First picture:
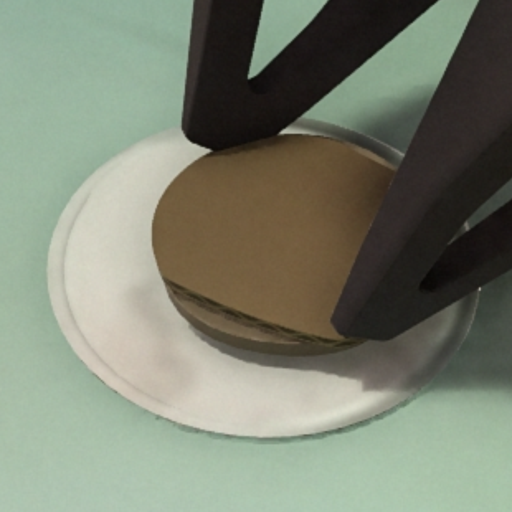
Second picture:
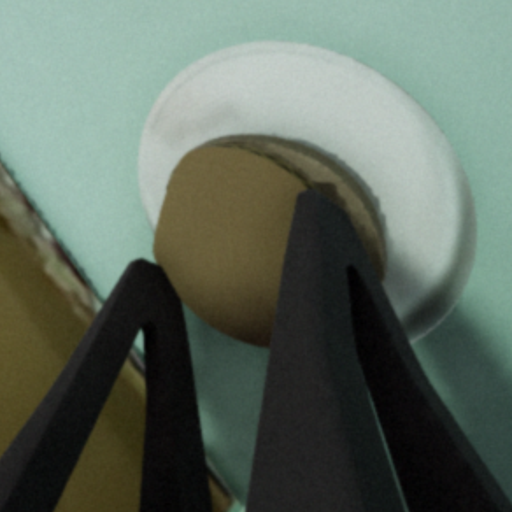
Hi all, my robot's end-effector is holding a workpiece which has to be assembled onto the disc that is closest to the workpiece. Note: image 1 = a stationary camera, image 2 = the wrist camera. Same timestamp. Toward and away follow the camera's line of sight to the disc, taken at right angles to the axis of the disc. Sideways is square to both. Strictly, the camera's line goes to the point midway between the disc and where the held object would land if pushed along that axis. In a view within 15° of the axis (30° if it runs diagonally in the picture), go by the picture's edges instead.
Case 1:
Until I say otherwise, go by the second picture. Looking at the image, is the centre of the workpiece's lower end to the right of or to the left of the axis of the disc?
Left

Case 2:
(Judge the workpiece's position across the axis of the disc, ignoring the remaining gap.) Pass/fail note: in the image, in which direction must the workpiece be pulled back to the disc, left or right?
Right

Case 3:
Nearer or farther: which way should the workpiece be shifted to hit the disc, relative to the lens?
Nearer

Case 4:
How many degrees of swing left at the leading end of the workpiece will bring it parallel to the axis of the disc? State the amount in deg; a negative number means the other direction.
0

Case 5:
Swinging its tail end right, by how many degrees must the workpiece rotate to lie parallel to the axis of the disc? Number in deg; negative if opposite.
0
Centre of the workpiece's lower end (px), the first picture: (302,238)
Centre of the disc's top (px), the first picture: (298,226)
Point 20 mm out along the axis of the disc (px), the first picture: (295,150)
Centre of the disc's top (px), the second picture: (262,244)
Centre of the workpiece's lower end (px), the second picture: (242,247)
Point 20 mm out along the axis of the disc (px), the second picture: (221,294)
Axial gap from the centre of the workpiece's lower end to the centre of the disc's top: 1.5 mm
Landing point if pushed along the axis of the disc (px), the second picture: (245,243)
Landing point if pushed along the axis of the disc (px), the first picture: (302,243)

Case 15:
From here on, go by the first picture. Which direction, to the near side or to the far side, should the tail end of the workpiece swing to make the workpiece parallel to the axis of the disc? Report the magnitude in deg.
1° to the far side
